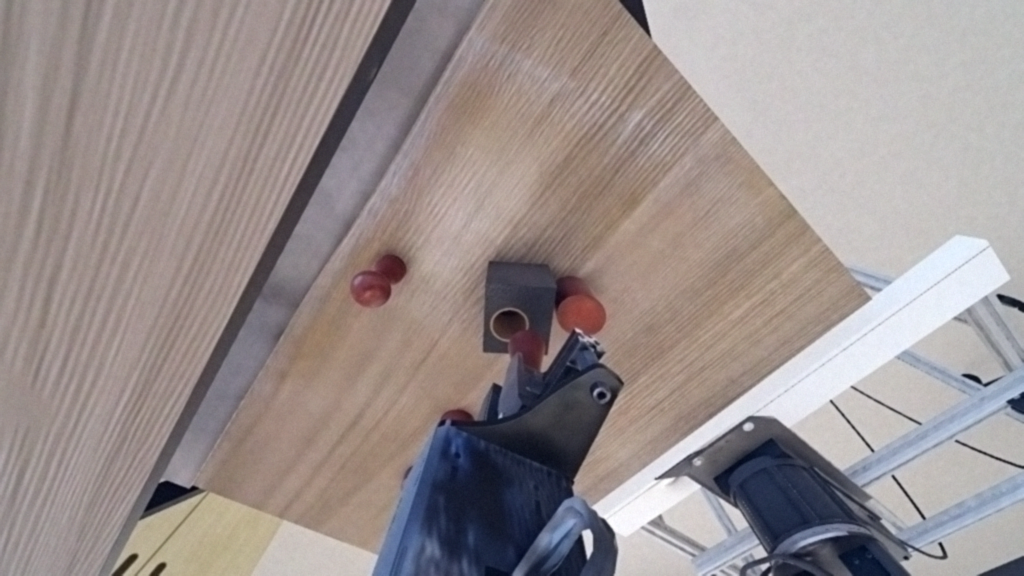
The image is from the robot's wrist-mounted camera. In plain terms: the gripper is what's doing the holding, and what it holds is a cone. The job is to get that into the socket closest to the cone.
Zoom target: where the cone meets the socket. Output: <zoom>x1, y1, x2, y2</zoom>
<zoom>460, 310, 560, 410</zoom>
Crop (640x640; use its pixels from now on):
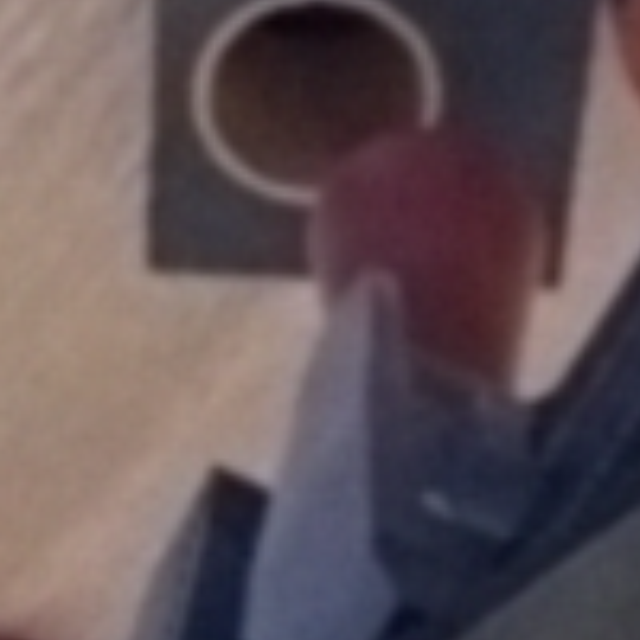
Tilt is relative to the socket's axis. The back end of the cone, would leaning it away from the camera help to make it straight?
Yes
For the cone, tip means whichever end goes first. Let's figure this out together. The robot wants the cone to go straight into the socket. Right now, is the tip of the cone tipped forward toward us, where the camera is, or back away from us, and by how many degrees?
Back away from us, 10.0 degrees.
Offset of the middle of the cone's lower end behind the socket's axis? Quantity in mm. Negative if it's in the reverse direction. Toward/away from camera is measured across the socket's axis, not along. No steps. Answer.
1
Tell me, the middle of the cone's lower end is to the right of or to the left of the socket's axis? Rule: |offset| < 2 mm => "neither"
right
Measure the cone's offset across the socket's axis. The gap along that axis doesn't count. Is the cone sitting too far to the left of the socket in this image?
No
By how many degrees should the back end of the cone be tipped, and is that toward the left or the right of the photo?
2.9°, toward the right.
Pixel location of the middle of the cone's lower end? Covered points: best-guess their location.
[426, 238]
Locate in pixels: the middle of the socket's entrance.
[316, 97]
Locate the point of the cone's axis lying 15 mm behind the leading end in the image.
[426, 302]
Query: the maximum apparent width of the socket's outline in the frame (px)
218
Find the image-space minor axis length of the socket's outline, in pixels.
189
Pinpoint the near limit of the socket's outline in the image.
[308, 0]
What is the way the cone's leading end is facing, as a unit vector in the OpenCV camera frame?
[0.04, -0.23, 0.97]
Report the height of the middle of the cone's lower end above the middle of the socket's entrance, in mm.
29
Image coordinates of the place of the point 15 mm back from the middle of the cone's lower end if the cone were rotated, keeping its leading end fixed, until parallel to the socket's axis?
[436, 326]
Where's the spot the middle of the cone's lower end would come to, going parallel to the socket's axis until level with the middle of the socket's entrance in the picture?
[410, 100]
